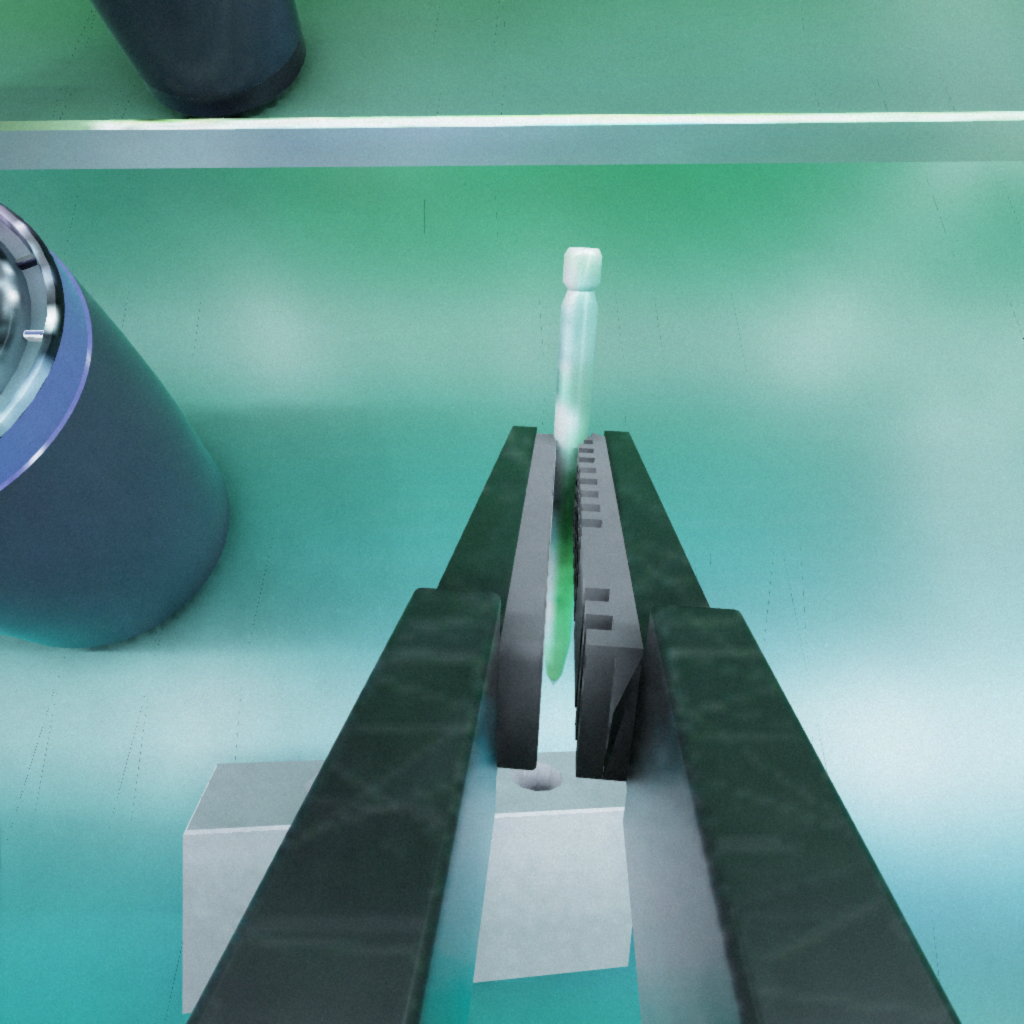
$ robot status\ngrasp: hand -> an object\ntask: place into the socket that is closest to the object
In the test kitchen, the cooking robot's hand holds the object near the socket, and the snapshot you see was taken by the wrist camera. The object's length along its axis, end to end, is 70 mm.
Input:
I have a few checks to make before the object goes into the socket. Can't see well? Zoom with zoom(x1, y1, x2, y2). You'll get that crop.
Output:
zoom(330, 500, 710, 880)
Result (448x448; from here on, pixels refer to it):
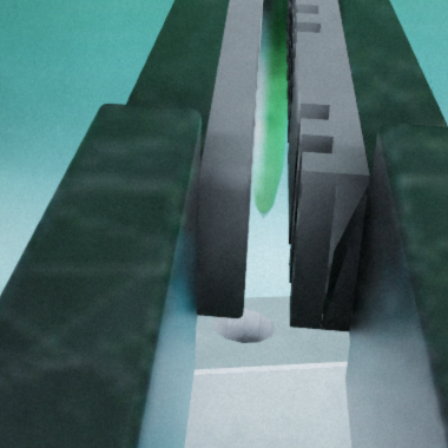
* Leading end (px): (263, 219)
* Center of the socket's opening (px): (243, 325)
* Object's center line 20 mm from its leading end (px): (271, 102)
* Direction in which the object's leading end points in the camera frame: [-0.03, 0.90, 0.43]
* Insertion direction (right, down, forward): [-0.07, 0.99, 0.13]
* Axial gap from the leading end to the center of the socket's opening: 17 mm

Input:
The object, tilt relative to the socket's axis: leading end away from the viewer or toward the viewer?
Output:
Away

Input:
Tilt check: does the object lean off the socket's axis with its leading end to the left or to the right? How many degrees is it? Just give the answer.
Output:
1° right

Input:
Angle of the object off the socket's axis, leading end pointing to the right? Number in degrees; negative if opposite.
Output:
1
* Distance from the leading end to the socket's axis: 2 mm
